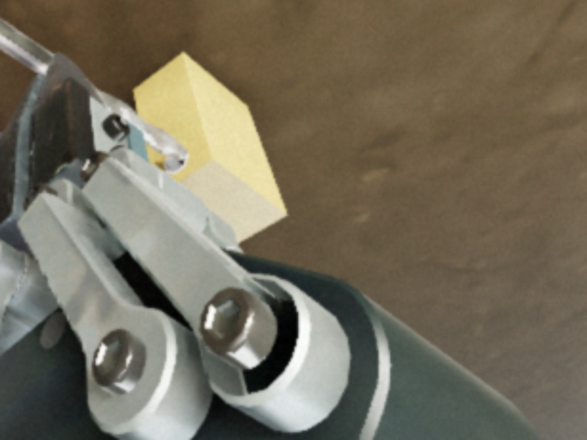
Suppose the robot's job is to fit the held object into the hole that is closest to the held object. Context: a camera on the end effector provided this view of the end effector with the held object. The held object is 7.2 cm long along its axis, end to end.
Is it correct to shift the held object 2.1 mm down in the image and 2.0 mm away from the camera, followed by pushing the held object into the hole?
Yes. It's already straight, so go ahead.
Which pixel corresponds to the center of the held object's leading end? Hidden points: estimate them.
[179, 153]
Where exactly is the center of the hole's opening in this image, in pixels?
[176, 160]
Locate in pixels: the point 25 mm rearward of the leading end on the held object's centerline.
[117, 112]
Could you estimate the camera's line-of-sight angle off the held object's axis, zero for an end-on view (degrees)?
51.0
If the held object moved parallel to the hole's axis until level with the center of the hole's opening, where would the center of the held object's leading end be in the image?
[184, 157]
